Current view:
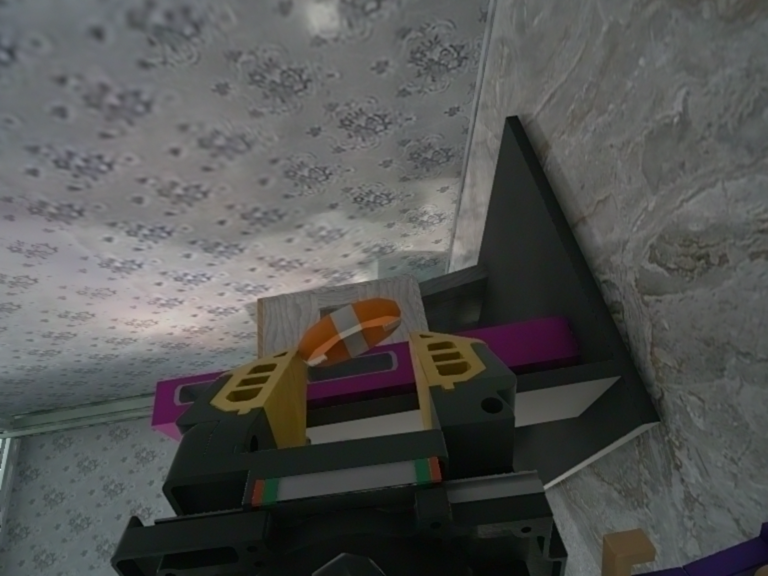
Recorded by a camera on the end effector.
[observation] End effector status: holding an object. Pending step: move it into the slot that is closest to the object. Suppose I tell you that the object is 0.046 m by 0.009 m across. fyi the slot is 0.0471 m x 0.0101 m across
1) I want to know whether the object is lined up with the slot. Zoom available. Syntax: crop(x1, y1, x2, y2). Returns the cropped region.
crop(250, 210, 470, 430)
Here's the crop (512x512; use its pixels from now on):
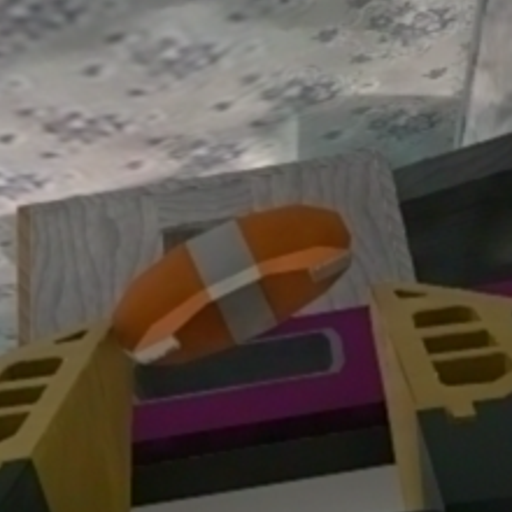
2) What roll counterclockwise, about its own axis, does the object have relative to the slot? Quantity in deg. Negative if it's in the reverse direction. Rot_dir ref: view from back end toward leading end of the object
+17
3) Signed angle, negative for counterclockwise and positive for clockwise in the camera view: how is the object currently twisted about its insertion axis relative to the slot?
-17°
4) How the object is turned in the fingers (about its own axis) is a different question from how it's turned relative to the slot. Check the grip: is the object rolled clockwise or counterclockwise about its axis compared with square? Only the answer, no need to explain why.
Counterclockwise
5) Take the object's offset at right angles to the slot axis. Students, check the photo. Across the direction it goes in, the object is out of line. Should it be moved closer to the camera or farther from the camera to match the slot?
Farther
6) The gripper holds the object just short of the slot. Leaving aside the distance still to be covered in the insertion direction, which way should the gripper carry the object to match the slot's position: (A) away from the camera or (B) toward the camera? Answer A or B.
A
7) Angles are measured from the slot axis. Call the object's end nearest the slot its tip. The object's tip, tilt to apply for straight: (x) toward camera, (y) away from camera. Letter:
x
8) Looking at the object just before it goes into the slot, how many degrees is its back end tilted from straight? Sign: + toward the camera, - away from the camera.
+11°
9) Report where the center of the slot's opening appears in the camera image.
(232, 366)
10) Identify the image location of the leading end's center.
(248, 317)
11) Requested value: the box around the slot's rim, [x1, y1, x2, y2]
[131, 330, 334, 402]
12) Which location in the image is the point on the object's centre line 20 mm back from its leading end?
(237, 291)
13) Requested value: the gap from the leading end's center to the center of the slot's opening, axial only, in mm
32 mm
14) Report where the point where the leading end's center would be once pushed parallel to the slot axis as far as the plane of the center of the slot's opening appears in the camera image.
(264, 375)
